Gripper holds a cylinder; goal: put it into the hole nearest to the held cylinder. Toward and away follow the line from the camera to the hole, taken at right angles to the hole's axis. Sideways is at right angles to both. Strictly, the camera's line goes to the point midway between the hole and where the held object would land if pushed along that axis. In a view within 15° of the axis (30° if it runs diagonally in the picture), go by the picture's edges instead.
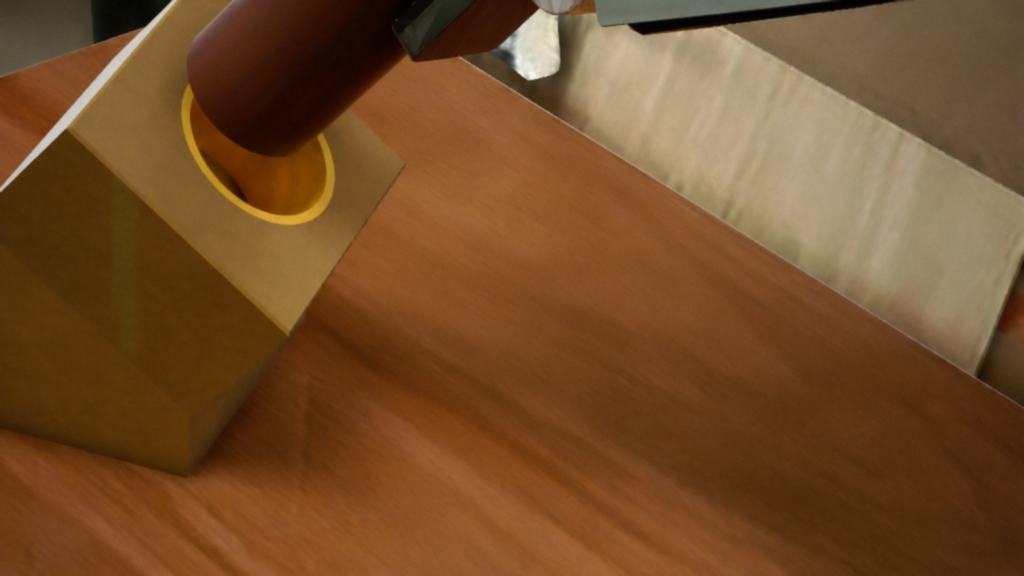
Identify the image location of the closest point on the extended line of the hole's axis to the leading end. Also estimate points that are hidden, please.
x=281, y=124
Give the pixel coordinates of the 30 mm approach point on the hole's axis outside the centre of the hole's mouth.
x=359, y=53
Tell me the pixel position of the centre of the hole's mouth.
x=259, y=143
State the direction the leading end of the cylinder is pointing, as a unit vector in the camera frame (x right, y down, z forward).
[-0.61, 0.48, 0.64]
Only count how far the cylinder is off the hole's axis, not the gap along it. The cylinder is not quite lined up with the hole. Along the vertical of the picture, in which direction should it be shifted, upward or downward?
Downward
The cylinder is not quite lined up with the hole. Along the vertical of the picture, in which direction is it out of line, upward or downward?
Upward
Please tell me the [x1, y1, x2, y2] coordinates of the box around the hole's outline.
[190, 74, 326, 215]
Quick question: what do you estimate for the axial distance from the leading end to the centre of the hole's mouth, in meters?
0.007 m
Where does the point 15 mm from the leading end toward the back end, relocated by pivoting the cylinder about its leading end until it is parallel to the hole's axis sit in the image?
x=301, y=45
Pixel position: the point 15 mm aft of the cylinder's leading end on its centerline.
x=300, y=45
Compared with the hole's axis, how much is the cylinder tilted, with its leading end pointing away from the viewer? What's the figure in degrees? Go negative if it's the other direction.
1
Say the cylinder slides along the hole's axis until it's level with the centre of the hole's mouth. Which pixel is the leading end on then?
x=230, y=111
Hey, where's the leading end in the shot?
x=251, y=91
